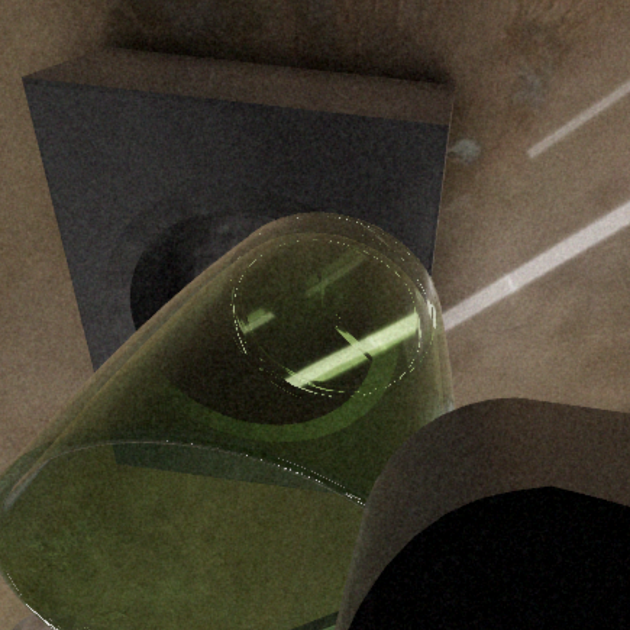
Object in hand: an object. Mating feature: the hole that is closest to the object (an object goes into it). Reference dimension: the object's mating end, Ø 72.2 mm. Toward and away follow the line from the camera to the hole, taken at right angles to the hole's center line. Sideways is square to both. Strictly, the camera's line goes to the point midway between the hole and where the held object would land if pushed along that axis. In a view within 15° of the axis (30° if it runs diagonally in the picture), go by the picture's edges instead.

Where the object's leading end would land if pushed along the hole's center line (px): (340, 293)
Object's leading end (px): (333, 312)
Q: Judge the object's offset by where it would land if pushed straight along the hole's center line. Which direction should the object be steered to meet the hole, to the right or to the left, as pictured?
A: It should be steered to the left.
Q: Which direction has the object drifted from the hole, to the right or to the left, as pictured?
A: It has drifted to the right.
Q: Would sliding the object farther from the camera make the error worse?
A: No
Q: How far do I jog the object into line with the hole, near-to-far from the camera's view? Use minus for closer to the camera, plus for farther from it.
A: +26 mm
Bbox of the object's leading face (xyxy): [226, 209, 442, 396]
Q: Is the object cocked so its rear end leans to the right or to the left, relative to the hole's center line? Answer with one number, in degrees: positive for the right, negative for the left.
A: 0
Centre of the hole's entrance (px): (252, 330)
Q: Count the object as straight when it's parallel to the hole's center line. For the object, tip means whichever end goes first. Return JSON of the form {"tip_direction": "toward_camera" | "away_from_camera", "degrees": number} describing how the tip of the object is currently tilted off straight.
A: {"tip_direction": "toward_camera", "degrees": 3}
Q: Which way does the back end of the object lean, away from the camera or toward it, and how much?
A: Away from the camera, 3 degrees.
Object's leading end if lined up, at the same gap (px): (240, 350)
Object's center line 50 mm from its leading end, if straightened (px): (290, 427)
